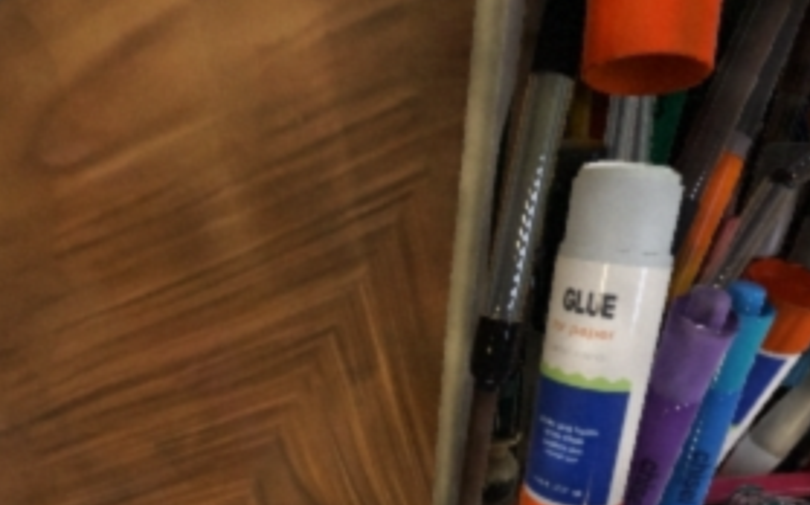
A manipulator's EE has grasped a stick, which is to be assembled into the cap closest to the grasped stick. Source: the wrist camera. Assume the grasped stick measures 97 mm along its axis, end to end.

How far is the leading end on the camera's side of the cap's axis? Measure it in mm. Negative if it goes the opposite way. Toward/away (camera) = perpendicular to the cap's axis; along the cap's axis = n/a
2.5
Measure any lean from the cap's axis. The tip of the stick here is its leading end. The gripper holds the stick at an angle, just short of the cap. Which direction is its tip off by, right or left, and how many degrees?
Right, 4.8 degrees
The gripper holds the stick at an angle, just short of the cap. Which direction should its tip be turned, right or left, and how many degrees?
Left, 4.8 degrees
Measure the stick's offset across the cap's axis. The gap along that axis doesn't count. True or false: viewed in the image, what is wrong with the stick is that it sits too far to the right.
False
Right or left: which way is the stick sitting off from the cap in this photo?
left
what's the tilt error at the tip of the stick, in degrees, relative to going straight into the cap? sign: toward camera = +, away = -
+3.6°
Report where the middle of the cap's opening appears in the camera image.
(645, 76)
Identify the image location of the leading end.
(630, 168)
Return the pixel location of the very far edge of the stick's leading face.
(630, 174)
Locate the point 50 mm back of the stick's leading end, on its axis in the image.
(594, 386)
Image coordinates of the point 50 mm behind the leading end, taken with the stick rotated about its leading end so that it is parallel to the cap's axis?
(611, 390)
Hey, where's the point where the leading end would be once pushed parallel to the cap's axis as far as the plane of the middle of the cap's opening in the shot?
(638, 72)
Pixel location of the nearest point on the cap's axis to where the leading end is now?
(637, 170)
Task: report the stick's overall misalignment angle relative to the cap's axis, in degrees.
6.0 deg
